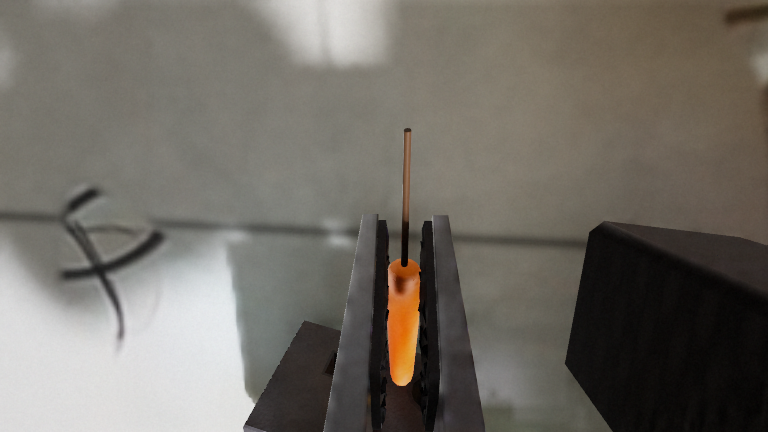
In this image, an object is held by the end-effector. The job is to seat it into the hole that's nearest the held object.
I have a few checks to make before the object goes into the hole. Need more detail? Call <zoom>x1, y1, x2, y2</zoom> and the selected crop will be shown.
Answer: <zoom>300, 262, 470, 432</zoom>
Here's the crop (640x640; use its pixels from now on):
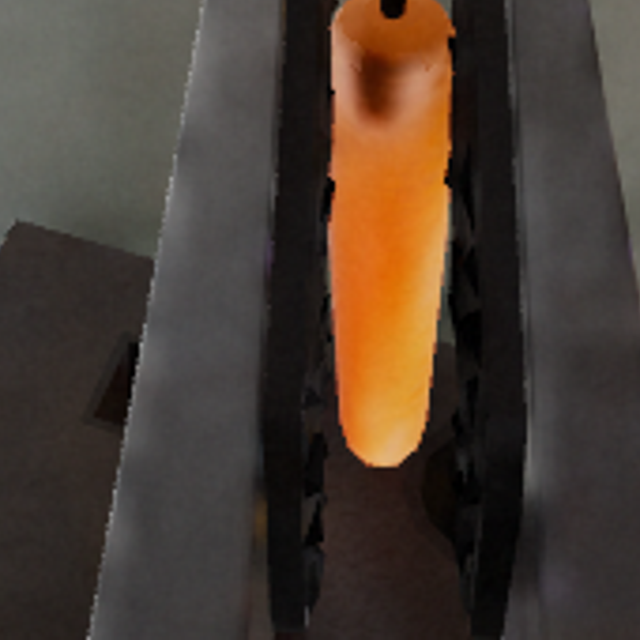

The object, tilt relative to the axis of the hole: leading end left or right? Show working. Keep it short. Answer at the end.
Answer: Leading end at [382, 441]
30 mm back along its center line: [388, 181]
If it were straight, that would be at [418, 193]
The difference has a component of 31.4 px left
At about 13.57 px/mm, that's 31.4 / 13.57 = 2.3 mm
Its tail end leans asin(2.3 / 30) = 4° that way, so its leading end points right
So: right

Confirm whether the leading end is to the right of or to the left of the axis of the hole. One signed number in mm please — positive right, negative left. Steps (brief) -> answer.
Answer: Leading end at [382, 441], hole at [492, 493]
Gap along the axis ≈ 2.5 mm
Pushed straight in, it lands at [379, 460]
Its miss has a component of 116.7 px left
Scale that way ≈ 12.13 px/mm
Offset = 116.7 / 12.13 = 9.6 mm
So: -9.6

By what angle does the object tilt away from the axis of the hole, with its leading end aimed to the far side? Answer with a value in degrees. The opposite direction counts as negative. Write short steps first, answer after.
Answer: If it were straight, the object would be seen about 36° from end-on
It's seen about 38° from end-on
Its tail end leans 38 - 36 = 2° to the far side, so its leading end points to the near side
So: -2

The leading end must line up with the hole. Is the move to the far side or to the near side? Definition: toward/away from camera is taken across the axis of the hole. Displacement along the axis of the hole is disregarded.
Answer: near side
